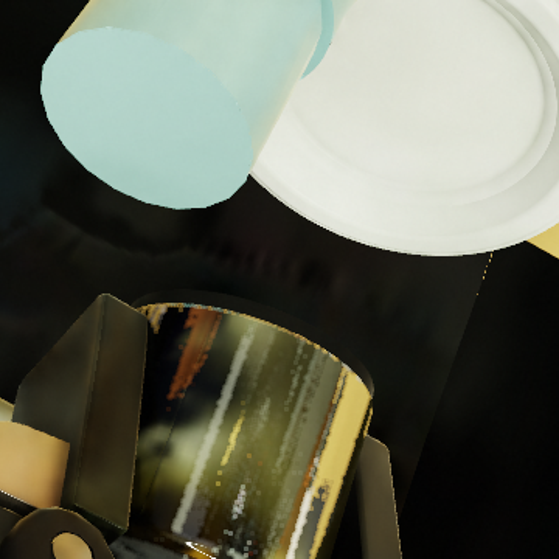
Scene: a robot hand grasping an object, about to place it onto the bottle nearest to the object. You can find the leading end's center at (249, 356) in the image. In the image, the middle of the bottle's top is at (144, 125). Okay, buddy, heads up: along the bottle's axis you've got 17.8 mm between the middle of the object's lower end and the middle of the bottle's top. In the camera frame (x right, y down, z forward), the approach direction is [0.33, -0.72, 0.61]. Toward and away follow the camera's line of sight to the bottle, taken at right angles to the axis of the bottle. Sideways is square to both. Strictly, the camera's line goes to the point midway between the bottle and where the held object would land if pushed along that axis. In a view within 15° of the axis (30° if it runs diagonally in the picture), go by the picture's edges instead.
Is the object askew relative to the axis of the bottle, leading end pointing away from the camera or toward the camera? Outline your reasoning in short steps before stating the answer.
If it were straight, the object would be seen about 56° from end-on
It's seen about 66° from end-on
Its rear end leans 66 - 56 = 10° away from the camera, so its leading end points toward the camera
So: Toward
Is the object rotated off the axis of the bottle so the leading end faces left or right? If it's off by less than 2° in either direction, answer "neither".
Left
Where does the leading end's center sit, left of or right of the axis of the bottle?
Right
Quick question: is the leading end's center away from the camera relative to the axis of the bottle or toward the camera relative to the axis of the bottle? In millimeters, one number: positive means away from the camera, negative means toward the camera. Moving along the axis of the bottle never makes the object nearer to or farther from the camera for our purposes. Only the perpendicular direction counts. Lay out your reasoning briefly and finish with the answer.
Leading end at (249, 356), bottle at (144, 125)
Gap along the axis ≈ 17.8 mm
Pushed straight on, it lands at (290, 266)
Its miss has a component of 55.4 px away from the camera
Scale that way ≈ 4.43 px/mm
Offset = 55.4 / 4.43 = 12.5 mm
So: 12.5
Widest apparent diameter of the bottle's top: 234 px
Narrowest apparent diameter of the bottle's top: 150 px
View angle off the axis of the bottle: 49°
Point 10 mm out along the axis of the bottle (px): (114, 173)
